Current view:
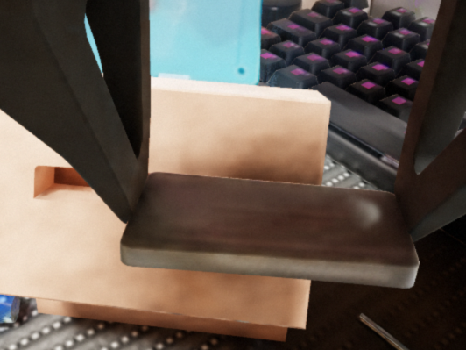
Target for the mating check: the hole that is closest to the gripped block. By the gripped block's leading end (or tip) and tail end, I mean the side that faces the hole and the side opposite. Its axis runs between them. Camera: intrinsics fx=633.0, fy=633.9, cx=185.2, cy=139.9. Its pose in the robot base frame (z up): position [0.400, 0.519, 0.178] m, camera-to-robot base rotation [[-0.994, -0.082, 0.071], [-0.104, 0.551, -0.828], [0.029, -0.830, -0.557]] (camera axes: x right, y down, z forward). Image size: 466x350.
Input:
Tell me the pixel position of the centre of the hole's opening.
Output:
(147, 190)
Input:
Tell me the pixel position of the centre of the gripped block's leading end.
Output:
(268, 187)
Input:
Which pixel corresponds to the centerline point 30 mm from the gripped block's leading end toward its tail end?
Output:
(268, 269)
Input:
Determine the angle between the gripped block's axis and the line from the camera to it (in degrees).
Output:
30°
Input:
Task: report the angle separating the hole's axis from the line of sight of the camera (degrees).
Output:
16°
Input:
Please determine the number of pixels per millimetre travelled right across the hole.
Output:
3.8
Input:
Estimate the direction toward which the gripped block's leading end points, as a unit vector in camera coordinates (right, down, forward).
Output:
[0.11, -0.43, 0.89]
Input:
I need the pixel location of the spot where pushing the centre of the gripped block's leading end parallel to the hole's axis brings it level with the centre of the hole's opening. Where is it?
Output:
(265, 169)
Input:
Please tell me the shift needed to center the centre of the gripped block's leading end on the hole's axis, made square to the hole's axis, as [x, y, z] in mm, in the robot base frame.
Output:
[30.1, 3.0, -7.7]
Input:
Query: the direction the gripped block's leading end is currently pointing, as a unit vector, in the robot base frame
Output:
[-0.01, -0.99, -0.14]
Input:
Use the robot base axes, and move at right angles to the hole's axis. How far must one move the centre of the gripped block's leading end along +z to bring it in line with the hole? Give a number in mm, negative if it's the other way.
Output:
-8
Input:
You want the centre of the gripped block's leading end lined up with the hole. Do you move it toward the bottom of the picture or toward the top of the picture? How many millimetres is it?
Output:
down, 6 mm
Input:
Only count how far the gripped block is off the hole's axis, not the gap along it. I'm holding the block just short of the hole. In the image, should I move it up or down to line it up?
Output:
down
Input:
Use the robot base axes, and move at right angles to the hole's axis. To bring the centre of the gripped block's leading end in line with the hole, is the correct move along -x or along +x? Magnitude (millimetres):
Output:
+x, 30 mm
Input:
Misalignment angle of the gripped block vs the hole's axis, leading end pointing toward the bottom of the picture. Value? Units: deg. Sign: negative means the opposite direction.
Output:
-16
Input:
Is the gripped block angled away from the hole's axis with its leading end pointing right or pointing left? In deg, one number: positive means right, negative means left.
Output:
1
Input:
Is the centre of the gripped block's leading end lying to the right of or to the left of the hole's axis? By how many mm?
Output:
right, 31 mm
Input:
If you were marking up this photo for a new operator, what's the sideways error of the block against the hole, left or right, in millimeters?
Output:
Right, 31 mm
